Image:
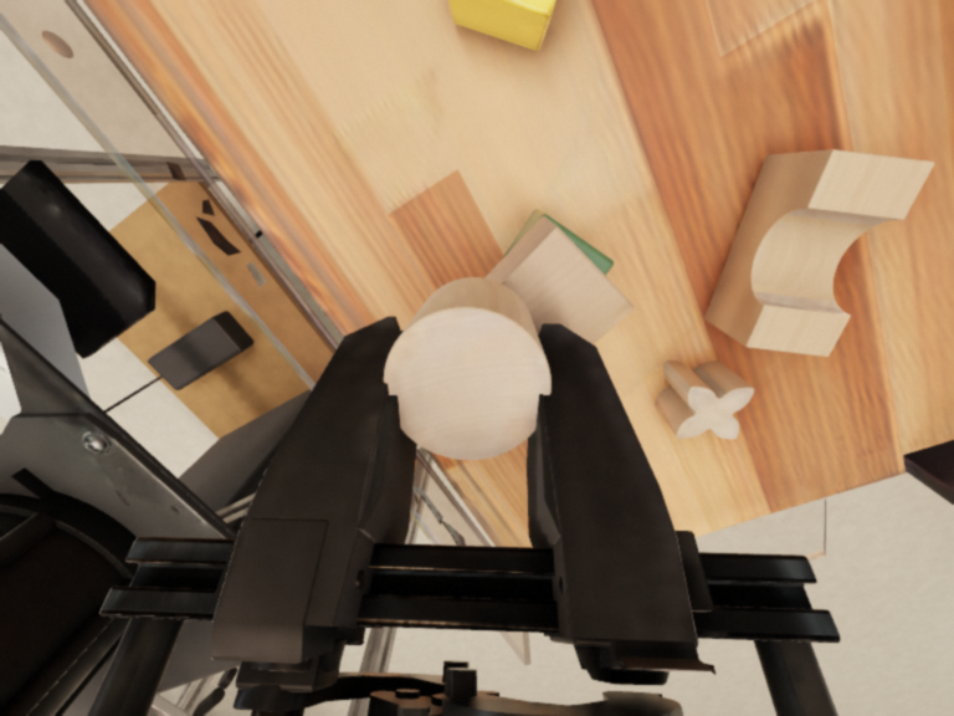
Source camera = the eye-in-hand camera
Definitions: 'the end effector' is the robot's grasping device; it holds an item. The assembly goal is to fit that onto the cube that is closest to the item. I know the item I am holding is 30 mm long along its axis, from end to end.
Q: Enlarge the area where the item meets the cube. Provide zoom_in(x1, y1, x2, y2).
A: zoom_in(320, 110, 790, 580)
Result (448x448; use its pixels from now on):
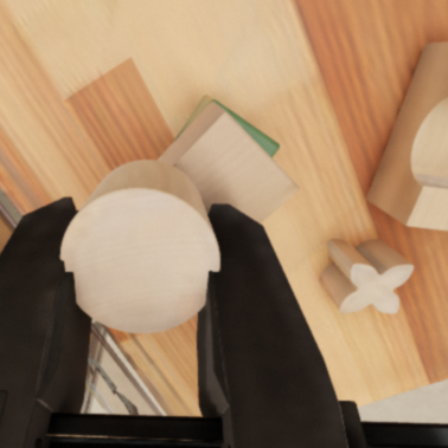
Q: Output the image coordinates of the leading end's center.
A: (147, 215)
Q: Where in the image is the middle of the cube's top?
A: (224, 190)
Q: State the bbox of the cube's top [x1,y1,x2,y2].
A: [147, 109, 302, 257]
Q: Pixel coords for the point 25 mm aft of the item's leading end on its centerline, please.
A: (141, 255)
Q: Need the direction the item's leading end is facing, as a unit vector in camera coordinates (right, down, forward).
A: [0.04, -0.35, 0.94]
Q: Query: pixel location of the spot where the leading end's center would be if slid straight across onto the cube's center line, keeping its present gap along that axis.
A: (231, 204)
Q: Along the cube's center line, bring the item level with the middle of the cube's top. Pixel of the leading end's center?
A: (148, 200)
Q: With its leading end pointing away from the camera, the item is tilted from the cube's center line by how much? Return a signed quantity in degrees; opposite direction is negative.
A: 4
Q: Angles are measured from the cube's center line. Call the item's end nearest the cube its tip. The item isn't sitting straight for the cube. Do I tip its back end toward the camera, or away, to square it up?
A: Away
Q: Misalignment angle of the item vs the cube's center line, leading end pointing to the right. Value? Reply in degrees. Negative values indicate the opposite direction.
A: -1
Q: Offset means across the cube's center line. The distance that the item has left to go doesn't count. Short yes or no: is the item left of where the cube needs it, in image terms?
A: Yes
